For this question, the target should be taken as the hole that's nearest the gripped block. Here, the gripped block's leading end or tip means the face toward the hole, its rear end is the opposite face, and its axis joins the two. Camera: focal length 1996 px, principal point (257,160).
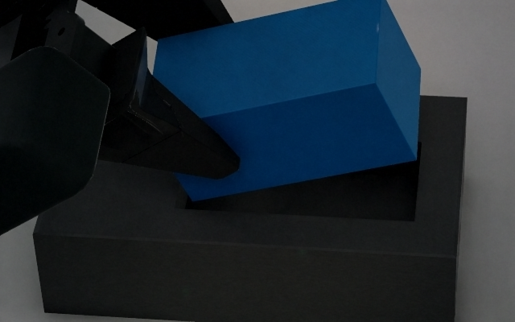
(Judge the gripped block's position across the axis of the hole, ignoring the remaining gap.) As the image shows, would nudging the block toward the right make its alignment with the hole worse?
Yes

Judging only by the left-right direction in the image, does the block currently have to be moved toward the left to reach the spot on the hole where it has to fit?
Yes

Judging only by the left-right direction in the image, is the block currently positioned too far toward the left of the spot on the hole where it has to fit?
No

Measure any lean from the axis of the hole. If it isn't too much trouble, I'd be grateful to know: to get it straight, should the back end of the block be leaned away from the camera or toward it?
Away

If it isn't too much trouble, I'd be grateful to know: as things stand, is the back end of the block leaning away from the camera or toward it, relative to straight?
Toward

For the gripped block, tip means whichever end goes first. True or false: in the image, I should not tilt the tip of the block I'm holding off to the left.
False

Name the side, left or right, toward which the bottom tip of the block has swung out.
right

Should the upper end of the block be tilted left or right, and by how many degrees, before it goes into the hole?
Right, 20 degrees

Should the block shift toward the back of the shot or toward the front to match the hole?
Toward the back

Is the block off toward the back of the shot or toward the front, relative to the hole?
Toward the front

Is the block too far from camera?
No
